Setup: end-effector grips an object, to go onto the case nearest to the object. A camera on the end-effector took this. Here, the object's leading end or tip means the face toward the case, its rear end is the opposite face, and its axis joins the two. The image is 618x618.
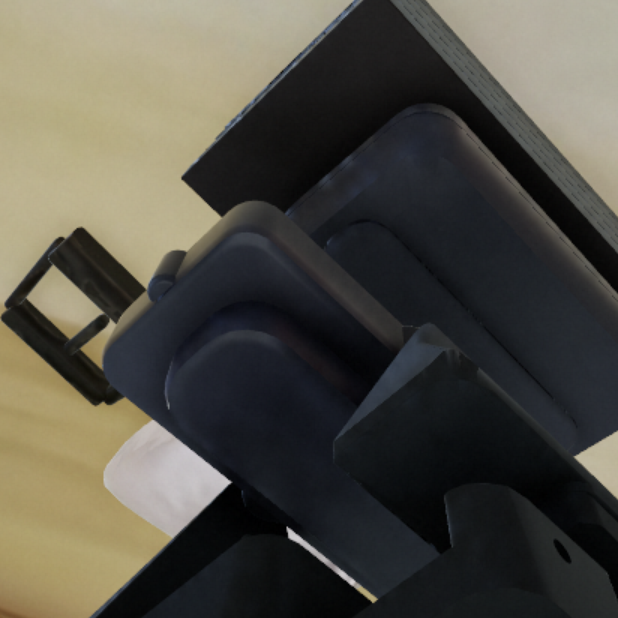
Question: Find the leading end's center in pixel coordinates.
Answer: x=342, y=406

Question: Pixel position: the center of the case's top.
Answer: x=453, y=354

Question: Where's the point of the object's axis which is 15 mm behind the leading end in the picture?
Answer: x=341, y=447

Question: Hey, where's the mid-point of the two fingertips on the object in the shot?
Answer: x=346, y=423

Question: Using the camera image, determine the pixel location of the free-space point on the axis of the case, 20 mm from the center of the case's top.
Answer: x=455, y=396

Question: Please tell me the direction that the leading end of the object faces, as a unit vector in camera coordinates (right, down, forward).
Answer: [0.01, -0.37, 0.93]

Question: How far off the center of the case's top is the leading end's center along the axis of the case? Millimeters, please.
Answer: 44.9 mm

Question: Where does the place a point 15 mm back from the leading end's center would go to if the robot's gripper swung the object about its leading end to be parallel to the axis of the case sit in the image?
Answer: x=334, y=449

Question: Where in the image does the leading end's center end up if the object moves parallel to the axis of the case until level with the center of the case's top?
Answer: x=359, y=309

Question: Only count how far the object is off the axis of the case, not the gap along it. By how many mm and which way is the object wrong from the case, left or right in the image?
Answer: 27.4 mm left

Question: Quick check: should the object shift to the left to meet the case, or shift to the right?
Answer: It should shift to the right.

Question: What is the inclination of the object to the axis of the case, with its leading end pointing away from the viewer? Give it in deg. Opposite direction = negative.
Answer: +3

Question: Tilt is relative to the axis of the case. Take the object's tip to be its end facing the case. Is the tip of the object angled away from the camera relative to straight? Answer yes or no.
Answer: yes

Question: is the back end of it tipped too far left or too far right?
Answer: right

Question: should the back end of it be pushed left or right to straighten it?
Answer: left

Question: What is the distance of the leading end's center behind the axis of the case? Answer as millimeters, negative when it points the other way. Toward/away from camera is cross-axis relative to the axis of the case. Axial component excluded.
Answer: -12.3

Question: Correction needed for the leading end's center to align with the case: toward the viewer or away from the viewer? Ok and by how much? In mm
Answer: 12.3 mm away
